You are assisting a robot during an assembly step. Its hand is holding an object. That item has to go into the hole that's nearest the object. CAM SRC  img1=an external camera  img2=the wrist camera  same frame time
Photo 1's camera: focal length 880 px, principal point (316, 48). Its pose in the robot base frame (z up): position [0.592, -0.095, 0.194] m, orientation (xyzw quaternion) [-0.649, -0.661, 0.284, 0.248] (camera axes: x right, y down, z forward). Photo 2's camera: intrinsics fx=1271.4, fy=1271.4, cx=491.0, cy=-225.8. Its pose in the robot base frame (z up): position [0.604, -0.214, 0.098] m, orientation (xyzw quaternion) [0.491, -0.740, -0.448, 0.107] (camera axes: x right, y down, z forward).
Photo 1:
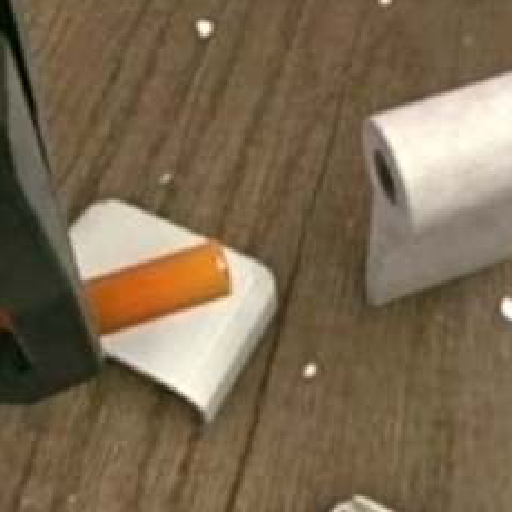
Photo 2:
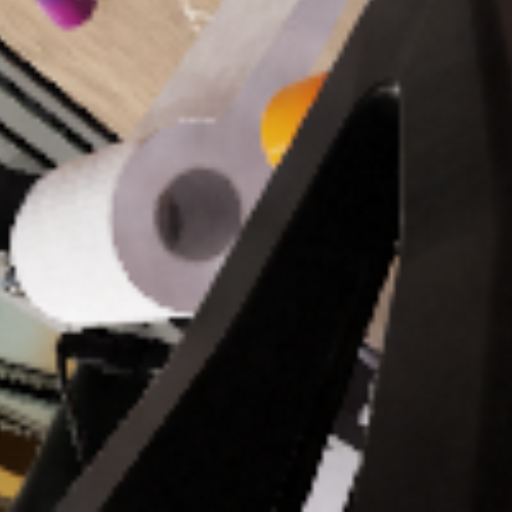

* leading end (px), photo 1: (226, 266)
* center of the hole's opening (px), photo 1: (385, 177)
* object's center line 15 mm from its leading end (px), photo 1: (143, 292)
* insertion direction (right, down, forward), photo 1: [0.94, -0.27, 0.21]
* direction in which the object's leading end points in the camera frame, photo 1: [0.95, -0.28, 0.10]
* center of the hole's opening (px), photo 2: (200, 214)
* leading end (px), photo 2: (300, 134)
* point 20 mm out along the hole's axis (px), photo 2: (273, 198)
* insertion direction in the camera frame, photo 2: [-0.58, 0.35, 0.74]
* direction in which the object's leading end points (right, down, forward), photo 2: [-0.65, 0.37, 0.66]
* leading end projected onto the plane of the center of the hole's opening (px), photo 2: (177, 170)
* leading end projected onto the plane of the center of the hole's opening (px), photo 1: (395, 208)

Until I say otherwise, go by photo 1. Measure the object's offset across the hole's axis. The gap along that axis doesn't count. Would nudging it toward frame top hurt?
No

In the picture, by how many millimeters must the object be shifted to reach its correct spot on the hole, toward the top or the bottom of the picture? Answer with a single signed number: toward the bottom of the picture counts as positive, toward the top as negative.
-6.1 mm

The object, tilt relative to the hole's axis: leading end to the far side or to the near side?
near side

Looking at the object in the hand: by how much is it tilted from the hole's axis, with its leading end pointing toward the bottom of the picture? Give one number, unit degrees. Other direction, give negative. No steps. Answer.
1
